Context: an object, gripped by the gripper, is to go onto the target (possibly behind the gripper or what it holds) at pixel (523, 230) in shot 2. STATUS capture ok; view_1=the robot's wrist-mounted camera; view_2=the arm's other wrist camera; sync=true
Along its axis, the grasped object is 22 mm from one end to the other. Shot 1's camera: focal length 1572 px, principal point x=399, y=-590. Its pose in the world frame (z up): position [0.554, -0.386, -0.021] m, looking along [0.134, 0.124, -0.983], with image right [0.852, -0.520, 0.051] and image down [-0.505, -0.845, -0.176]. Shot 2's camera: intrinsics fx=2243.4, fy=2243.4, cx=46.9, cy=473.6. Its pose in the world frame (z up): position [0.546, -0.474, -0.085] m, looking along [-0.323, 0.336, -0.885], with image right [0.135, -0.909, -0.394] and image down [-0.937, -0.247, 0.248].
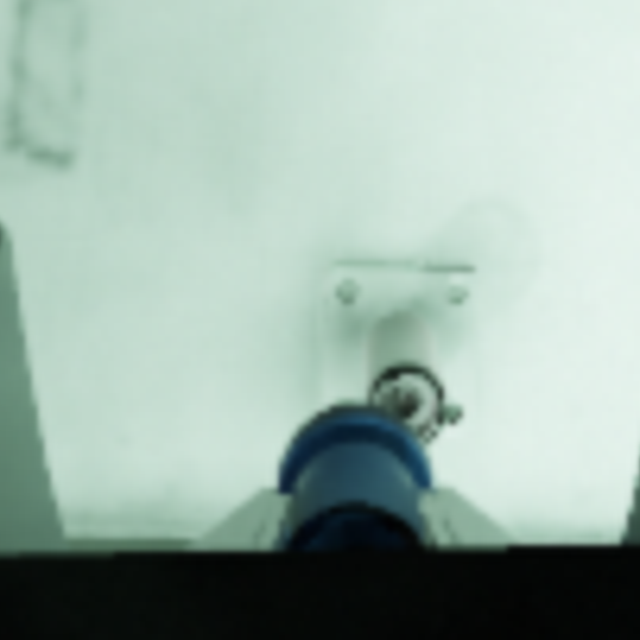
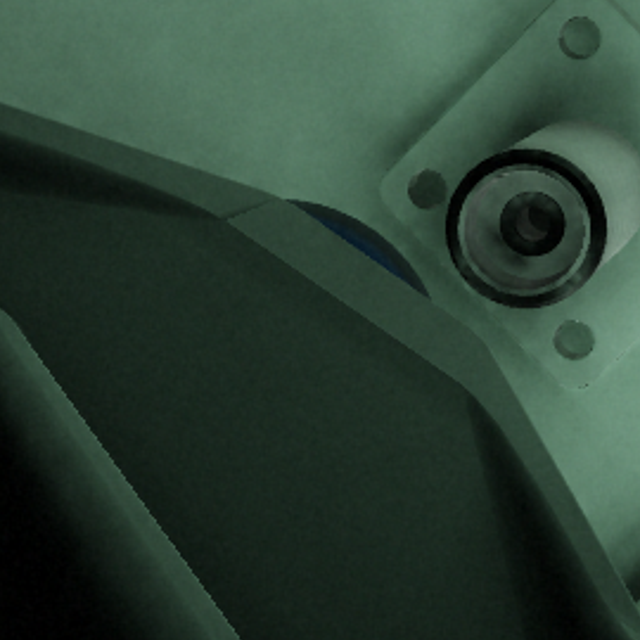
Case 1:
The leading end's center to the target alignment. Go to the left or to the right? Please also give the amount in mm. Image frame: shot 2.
6.0 mm right

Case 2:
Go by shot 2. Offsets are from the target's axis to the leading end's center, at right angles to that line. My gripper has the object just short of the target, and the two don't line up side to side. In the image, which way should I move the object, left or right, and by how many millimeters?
Right, 6.0 mm

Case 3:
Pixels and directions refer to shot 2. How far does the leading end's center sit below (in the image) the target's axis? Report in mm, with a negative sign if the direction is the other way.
+2.6

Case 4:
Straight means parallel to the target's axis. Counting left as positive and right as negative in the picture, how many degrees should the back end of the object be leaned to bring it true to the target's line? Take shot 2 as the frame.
3°

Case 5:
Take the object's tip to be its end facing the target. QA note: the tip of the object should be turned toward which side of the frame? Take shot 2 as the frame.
Right

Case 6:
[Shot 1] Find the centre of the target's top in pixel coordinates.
x=407, y=409

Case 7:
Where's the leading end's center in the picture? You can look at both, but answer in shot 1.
x=355, y=481

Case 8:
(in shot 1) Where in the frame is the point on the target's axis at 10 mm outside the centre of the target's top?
x=412, y=455

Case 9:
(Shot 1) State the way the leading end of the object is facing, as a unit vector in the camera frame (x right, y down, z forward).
[-0.02, 0.08, 1.00]

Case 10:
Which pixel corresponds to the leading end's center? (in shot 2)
x=287, y=352

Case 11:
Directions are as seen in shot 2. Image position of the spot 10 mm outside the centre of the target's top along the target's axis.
x=480, y=262

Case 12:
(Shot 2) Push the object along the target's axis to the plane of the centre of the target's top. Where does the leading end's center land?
x=407, y=272

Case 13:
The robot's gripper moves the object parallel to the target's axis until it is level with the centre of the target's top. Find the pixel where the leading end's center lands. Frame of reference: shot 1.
x=350, y=380

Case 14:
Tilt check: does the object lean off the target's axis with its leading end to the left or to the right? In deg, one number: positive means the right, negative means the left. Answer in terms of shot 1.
+2

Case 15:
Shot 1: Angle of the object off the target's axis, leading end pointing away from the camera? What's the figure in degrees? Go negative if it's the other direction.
-5

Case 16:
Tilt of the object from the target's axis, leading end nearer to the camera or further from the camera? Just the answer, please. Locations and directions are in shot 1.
Nearer

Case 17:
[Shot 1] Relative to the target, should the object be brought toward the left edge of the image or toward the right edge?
It should be brought toward the right edge.

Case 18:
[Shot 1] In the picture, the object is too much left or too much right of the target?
Too much left
